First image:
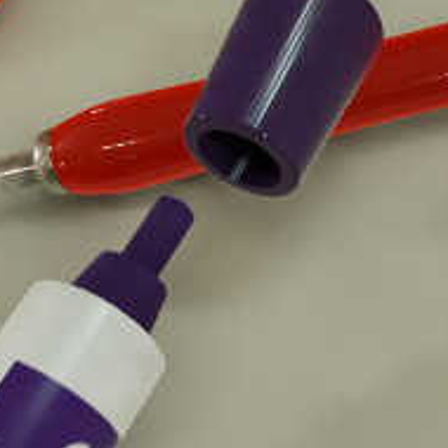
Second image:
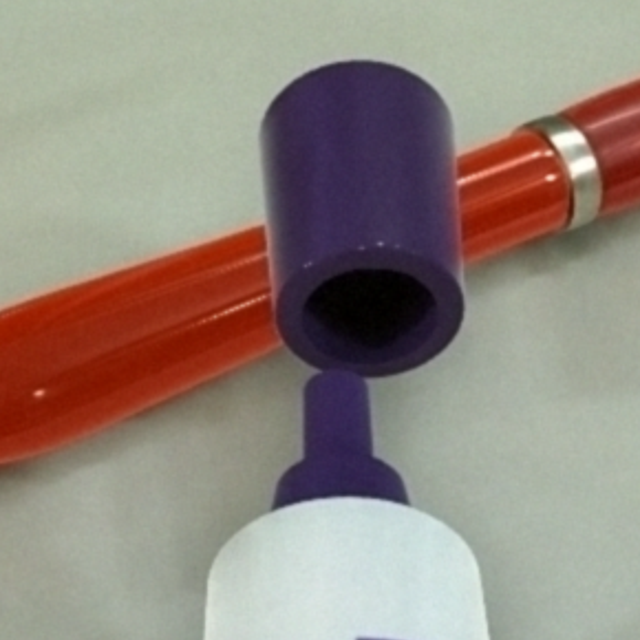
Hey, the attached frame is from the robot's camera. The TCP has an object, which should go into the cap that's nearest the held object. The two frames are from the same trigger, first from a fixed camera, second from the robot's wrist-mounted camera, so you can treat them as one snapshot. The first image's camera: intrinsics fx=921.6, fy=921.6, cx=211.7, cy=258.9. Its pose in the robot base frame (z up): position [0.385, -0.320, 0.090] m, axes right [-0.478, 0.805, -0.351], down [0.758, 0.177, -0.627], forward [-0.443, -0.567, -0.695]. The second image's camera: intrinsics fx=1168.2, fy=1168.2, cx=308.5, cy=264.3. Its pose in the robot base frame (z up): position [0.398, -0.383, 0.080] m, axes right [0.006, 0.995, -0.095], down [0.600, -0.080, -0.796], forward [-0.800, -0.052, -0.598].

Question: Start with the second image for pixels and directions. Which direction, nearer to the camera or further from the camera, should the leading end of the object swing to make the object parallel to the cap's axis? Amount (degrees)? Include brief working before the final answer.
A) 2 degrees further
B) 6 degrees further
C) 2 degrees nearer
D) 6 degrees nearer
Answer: If it were straight, the object would be seen about 49° from end-on
It's seen about 43° from end-on
Its rear end leans 49 - 43 = 6° nearer to the camera, so its leading end points further from the camera
=> D
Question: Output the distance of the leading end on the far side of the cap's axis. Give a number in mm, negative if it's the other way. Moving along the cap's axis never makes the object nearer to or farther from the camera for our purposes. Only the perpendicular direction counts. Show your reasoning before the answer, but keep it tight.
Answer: The second image: leading end at (335, 375), cap at (369, 318)
The first image: leading end at (184, 197), cap at (239, 159)
Let g be the gap along the axis, d the offset away from the second image's camera, and s the offset to the right in the second image
s ≈ -3.0 mm
In the second image it looks 4.1 mm out along the axis: 0.72 g + 0.69 d + 0.01 s = 4.1
In the first image it looks -3.6 mm across the axis (right is positive): 0.61 d + 0.79 s = -3.6
Solving: g = 7.7 mm, d = -2.0 mm
=> -2.0
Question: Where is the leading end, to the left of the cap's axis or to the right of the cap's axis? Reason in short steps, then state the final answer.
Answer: Leading end at (335, 375), cap at (369, 318)
Gap along the axis ≈ 7.8 mm
Pushed straight in, it lands at (332, 302)
Its miss has a component of 36.5 px to the left
Scale that way ≈ 12.35 px/mm
Offset = 36.5 / 12.35 = 3.0 mm
=> Left
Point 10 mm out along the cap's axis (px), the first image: (202, 227)
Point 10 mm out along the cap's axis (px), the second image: (376, 413)
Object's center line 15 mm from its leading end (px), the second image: (341, 532)
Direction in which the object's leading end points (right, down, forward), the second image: [-0.01, -0.61, 0.79]
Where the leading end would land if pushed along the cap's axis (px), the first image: (212, 146)
